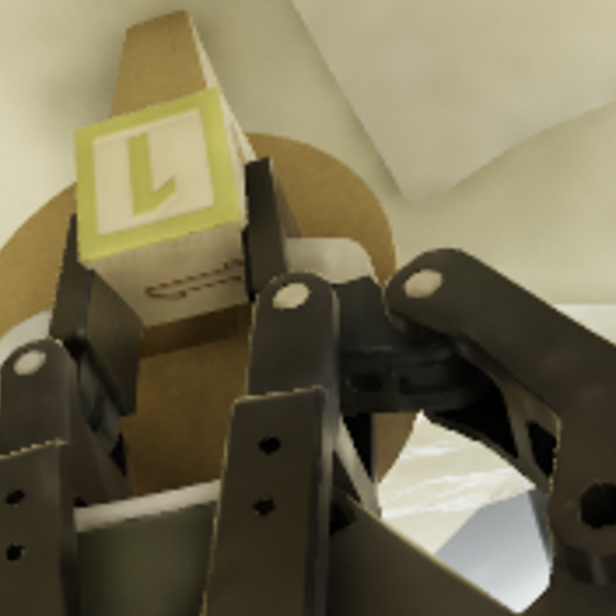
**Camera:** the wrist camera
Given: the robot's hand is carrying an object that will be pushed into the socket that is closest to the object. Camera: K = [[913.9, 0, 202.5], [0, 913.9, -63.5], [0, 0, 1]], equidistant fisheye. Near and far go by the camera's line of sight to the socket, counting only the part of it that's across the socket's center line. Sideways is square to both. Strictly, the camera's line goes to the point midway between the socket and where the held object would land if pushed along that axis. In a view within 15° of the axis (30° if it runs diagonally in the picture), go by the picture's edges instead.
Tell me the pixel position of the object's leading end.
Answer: (206, 247)
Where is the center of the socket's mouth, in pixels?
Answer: (161, 292)
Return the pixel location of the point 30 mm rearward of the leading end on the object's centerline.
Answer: (153, 168)
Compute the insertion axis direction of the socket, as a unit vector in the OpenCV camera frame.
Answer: [0.33, 0.83, 0.46]
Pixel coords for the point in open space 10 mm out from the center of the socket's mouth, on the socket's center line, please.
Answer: (143, 263)
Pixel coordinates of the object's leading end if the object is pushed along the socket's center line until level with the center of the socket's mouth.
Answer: (220, 273)
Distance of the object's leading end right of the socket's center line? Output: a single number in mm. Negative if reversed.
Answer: +12.7
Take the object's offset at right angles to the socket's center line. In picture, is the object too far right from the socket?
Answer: Yes
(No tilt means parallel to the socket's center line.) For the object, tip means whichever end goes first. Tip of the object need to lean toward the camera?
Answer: Yes
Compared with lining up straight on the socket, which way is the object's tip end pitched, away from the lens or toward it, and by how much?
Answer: Away from the lens, 10.6°
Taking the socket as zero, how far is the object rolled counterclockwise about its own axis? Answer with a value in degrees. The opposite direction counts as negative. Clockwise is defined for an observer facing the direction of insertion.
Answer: +0.3
